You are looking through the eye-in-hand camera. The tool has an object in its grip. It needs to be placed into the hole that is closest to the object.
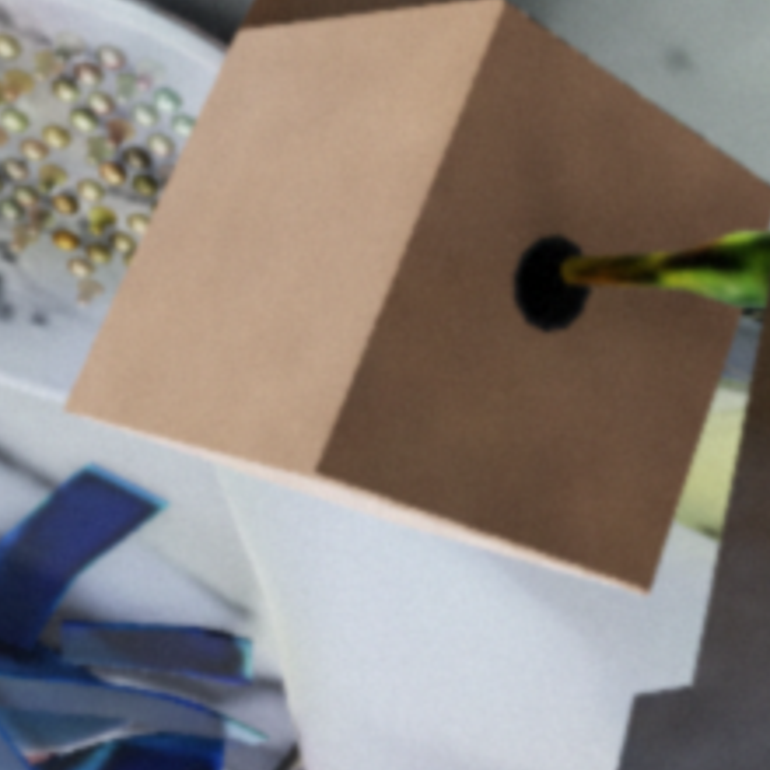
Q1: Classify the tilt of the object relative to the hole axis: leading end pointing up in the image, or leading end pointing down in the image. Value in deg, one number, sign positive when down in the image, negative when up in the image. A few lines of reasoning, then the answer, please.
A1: Leading end at [571, 270]
20 mm back along its center line: [706, 269]
If it were straight, that would be at [692, 279]
The difference has a component of 11.1 px up in the image
At about 9.47 px/mm, that's 11.1 / 9.47 = 1.2 mm
Its rear end leans asin(1.2 / 20) = 3° that way, so its leading end points down in the image
Final answer: 3
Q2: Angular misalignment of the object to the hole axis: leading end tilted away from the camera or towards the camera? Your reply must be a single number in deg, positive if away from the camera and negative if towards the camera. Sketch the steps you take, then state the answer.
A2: If it were straight, the object would be seen about 39° from end-on
It's seen about 45° from end-on
Its rear end leans 45 - 39 = 6° away from the camera, so its leading end points towards the camera
Final answer: -6
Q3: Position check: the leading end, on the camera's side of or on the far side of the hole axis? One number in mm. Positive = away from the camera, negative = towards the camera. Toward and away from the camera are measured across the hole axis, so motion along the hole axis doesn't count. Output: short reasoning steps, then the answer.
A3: Leading end at [571, 270], hole at [552, 283]
Gap along the axis ≈ 2.7 mm
Pushed straight in, it lands at [556, 269]
Its miss has a component of 2.2 px away from the camera
Scale that way ≈ 6.9 px/mm
Offset = 2.2 / 6.9 = 0.3 mm
Final answer: 0.3
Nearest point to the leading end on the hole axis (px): [567, 284]
